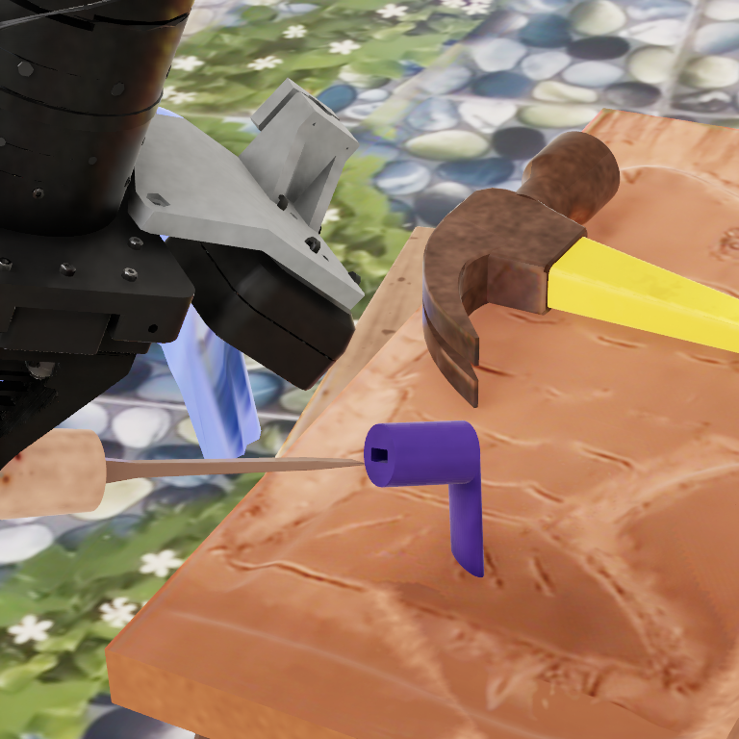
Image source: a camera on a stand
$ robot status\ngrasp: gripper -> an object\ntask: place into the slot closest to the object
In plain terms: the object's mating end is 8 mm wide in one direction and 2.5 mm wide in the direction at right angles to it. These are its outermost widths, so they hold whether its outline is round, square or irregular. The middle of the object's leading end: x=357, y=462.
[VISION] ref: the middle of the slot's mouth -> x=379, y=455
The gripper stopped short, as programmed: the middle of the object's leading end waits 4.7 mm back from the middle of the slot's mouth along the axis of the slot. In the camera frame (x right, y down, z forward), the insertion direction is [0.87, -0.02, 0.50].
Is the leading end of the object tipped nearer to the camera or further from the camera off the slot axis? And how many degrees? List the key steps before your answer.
If it were straight, the object would be seen about 61° from end-on
It's seen about 60° from end-on
Its rear end leans 61 - 60 = 1° nearer to the camera, so its leading end points further from the camera
Answer: further, 1 degree
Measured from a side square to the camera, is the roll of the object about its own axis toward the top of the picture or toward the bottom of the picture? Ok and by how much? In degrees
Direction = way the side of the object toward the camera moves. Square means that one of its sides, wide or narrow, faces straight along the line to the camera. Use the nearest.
down, 9 degrees
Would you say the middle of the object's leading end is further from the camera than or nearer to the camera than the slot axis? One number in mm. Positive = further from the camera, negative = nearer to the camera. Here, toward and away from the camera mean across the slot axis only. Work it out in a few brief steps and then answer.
Leading end at x=357, y=462, slot at x=379, y=455
Gap along the axis ≈ 4.7 mm
Pushed straight in, it lands at x=372, y=461
Its miss has a component of 7.4 px further from the camera
Scale that way ≈ 1.77 px/mm
Offset = 7.4 / 1.77 = 4.2 mm
Answer: +4.2
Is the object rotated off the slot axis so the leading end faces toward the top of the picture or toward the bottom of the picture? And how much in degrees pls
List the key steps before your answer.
Leading end at x=357, y=462
50 mm back along its center line: x=197, y=467
If it were straight, that would be at x=197, y=468
The difference has a component of 1.7 px toward the top of the picture
At about 3.69 px/mm, that's 1.7 / 3.69 = 0.5 mm
Its rear end leans asin(0.5 / 50) = 1° that way, so its leading end points toward the bottom of the picture
Answer: down, 1 degree
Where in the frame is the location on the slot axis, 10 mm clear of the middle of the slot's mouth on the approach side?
x=348, y=456
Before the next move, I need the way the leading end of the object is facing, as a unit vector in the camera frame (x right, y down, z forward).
[0.87, -0.01, 0.50]
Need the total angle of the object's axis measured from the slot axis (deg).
1 degree
